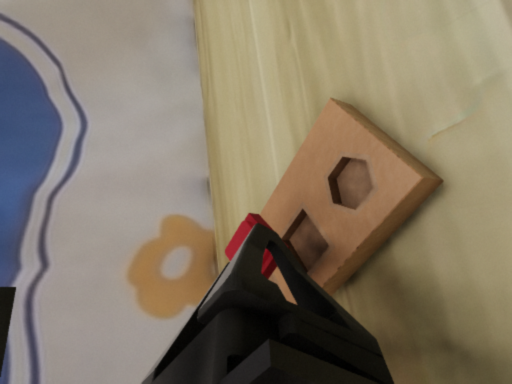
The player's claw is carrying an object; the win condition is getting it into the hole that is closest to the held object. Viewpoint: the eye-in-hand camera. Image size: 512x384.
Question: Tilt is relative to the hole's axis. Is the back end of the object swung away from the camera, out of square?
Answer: No
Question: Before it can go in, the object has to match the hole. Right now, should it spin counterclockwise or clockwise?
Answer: clockwise
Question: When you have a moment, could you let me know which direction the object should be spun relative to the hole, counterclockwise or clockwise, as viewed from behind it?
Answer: Clockwise
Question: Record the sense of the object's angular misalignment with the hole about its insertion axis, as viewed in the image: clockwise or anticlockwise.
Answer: anticlockwise
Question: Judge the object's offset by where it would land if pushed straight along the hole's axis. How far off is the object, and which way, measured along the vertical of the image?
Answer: 3.0 mm toward the bottom
